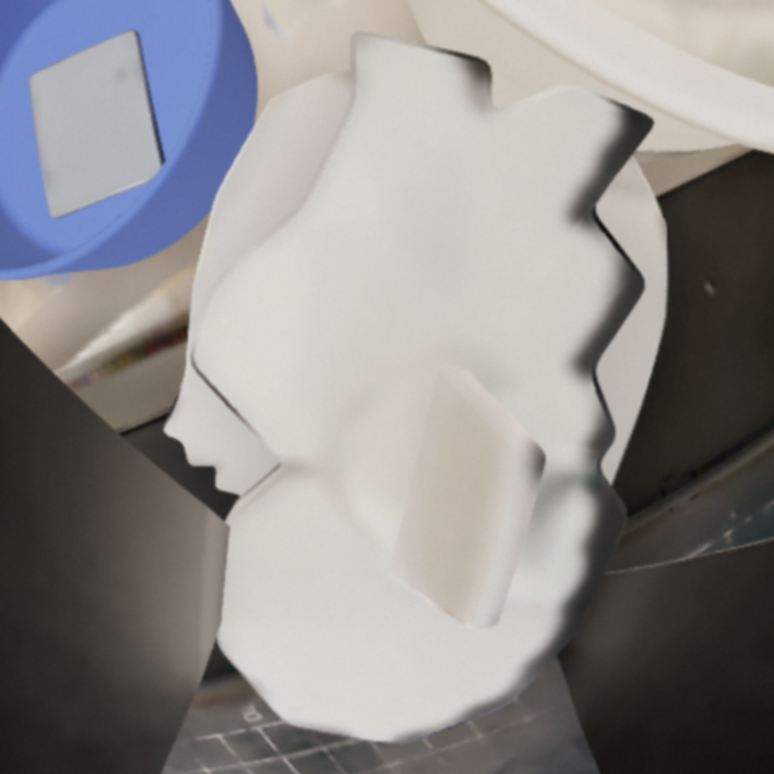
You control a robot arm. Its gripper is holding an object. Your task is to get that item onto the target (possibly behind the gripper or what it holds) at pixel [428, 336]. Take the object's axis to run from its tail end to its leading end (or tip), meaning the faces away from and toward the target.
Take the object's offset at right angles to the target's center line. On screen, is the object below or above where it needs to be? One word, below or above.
below
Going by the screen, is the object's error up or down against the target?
The error is down on the screen.
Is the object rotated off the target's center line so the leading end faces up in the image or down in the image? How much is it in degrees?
Up, 5°
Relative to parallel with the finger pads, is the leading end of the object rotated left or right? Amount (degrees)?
Right, 1°
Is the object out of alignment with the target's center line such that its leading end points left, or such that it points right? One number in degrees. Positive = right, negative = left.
-1
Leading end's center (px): [418, 451]
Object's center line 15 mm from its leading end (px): [426, 517]
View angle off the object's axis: 22°
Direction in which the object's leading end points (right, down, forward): [-0.04, -0.06, 1.00]
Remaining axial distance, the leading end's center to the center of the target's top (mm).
Can't tell exactly from nearly end-on: roughly 26 to 37 mm. A side view would help.
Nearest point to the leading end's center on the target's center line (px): [441, 365]
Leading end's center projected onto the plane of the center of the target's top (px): [412, 394]
